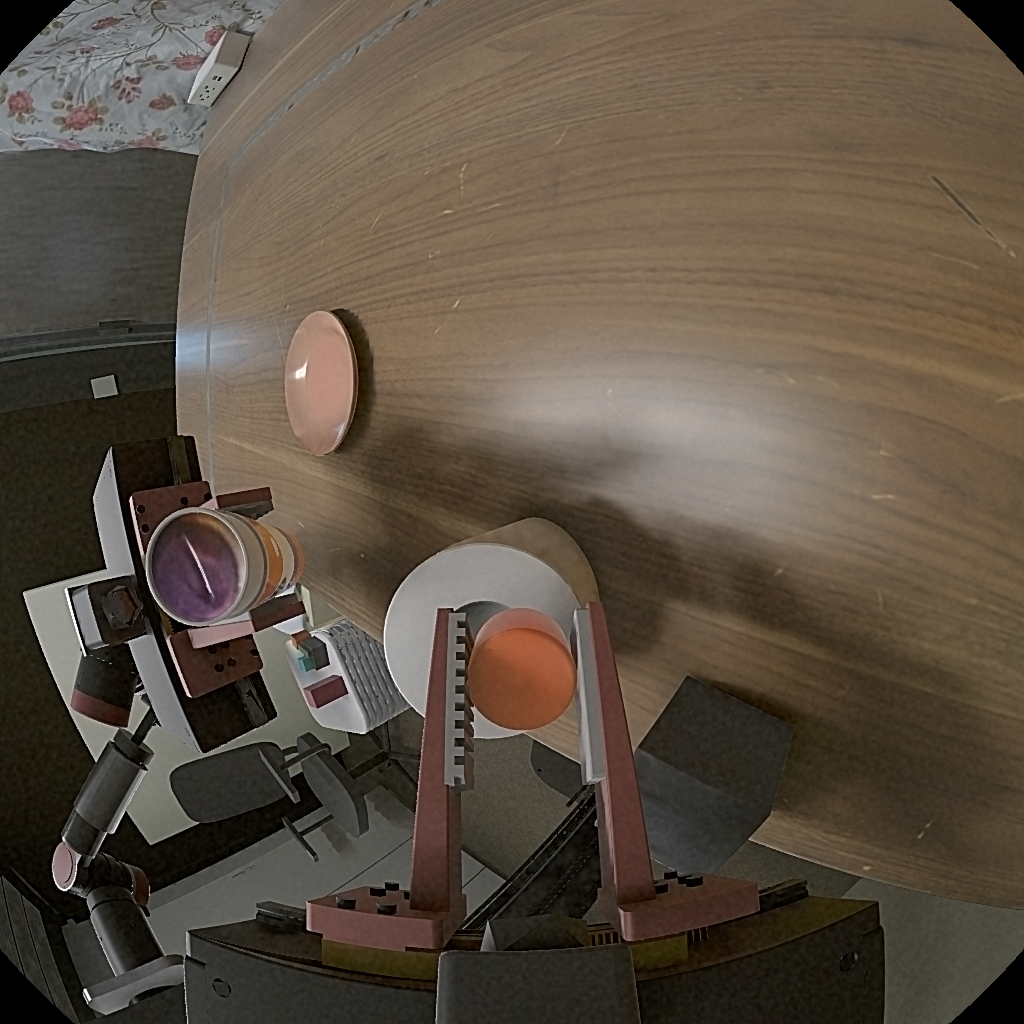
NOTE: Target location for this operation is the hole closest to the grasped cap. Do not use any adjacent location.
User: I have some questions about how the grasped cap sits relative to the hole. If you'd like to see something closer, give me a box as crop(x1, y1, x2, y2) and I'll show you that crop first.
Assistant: crop(420, 500, 670, 750)
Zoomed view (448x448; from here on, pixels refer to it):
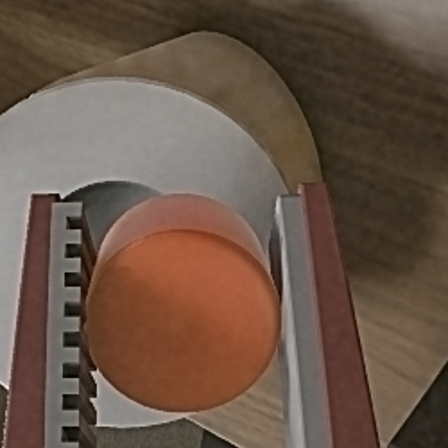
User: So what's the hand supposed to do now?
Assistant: Shift the grasped cap 11.0 mm left and 4.5 mm away from the camera. Then slide it straight in.
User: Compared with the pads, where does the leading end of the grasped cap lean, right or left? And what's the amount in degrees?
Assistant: 0°
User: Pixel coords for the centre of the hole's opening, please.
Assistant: (117, 264)
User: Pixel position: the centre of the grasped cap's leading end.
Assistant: (181, 275)
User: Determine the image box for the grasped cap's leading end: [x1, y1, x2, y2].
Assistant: [96, 192, 265, 352]
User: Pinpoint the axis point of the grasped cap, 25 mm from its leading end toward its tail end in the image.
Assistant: (182, 328)
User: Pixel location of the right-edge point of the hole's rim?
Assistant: (203, 269)
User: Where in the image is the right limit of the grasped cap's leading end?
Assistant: (265, 279)
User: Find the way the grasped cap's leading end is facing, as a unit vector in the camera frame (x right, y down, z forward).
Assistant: [0.01, 0.01, 1.00]
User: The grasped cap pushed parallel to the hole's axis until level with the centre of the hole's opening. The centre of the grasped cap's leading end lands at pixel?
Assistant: (179, 244)
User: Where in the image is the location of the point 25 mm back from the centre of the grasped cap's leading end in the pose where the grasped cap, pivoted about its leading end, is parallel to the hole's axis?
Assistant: (185, 332)
